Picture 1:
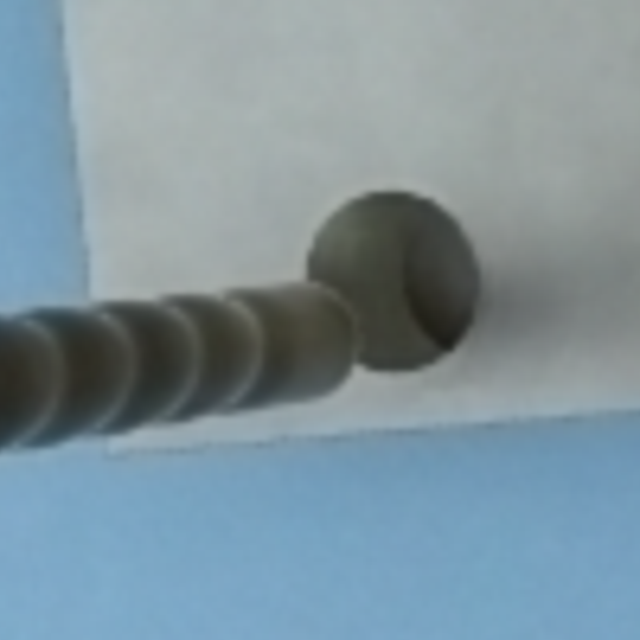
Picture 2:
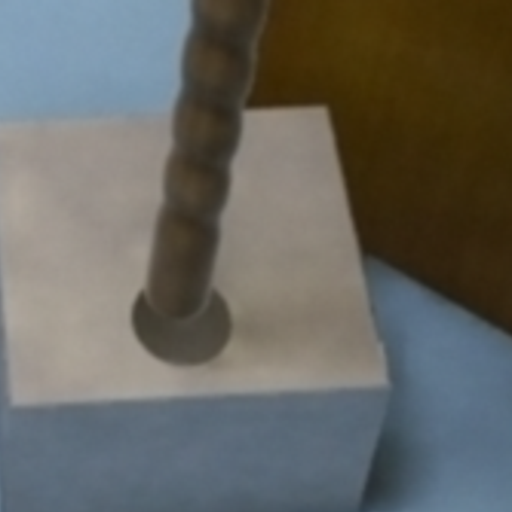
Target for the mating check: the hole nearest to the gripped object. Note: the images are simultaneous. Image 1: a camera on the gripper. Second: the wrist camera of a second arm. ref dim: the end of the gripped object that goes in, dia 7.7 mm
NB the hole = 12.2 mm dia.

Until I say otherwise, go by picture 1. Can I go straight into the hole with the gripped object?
Not yet. Move the gripped object 3.4 mm toward the top of the picture and 2.0 mm toward the viewer. Then slide it straight in.
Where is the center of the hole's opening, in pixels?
[391, 282]
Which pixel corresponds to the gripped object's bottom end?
[306, 340]
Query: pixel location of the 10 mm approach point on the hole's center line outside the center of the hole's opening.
[342, 285]
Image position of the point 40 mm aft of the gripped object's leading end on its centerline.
[81, 371]
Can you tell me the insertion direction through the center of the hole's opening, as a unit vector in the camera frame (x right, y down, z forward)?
[0.46, 0.05, 0.89]
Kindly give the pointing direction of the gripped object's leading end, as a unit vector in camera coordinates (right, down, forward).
[0.44, 0.04, 0.90]
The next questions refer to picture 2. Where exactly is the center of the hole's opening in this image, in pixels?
[181, 319]
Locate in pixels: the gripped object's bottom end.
[176, 293]
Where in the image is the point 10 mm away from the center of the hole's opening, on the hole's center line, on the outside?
[187, 276]
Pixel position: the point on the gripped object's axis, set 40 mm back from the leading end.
[210, 99]
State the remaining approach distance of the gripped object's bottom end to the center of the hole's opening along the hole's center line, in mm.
12.2 mm
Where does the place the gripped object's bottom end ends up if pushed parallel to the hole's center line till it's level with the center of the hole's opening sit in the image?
[168, 345]
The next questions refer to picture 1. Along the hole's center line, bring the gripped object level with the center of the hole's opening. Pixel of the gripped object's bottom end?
[367, 334]
